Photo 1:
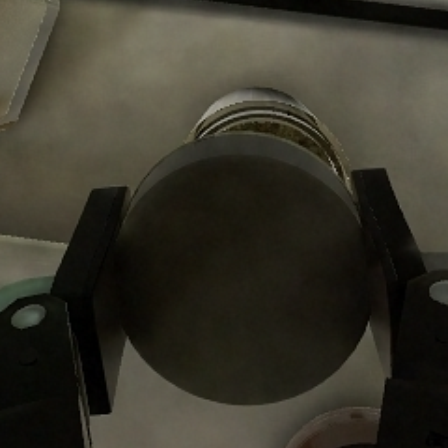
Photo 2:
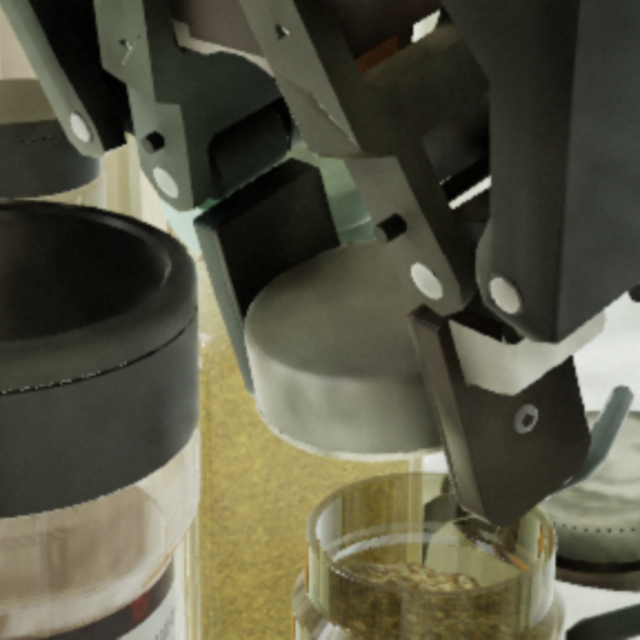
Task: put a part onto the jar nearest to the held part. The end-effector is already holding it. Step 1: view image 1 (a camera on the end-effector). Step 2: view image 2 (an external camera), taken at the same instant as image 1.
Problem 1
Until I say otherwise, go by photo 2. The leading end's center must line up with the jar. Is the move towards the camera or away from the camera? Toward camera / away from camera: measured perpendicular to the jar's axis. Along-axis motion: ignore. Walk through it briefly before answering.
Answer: Leading end at (401, 378), jar at (430, 529)
Gap along the axis ≈ 25.2 mm
Pushed straight on, it lands at (397, 524)
Its miss has a component of 3.7 px away from the camera
Scale that way ≈ 3.17 px/mm
Offset = 3.7 / 3.17 = 1.2 mm
Answer: Towards

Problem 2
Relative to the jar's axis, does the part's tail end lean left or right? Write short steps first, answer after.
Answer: Leading end at (401, 378)
10 mm back along its center line: (392, 322)
If it were straight, that would be at (403, 318)
The difference has a component of 10.2 px left
At about 6.65 px/mm, that's 10.2 / 6.65 = 1.5 mm
Its tail end leans asin(1.5 / 10) = 9° that way, so its leading end points right
Answer: Left

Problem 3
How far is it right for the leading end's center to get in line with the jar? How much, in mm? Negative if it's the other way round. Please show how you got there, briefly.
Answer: Leading end at (401, 378), jar at (430, 529)
Gap along the axis ≈ 25.2 mm
Pushed straight on, it lands at (397, 524)
Its miss has a component of 32.8 px left
Scale that way ≈ 6.39 px/mm
Offset = 32.8 / 6.39 = 5.1 mm
Answer: 5.1

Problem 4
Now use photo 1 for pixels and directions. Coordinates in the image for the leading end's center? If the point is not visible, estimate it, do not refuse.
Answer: (242, 248)

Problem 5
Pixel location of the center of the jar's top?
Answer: (262, 203)

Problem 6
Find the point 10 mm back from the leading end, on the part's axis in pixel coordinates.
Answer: (241, 274)

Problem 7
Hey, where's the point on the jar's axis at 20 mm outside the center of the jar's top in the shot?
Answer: (263, 224)

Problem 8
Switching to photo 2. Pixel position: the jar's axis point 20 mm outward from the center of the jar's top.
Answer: (434, 414)

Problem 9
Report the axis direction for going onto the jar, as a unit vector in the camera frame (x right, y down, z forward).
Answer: [0.00, 0.94, 0.34]

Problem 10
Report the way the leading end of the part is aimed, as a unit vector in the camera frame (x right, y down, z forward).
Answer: [0.16, 0.89, 0.43]

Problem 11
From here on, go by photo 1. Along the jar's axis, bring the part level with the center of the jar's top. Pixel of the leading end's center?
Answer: (243, 219)
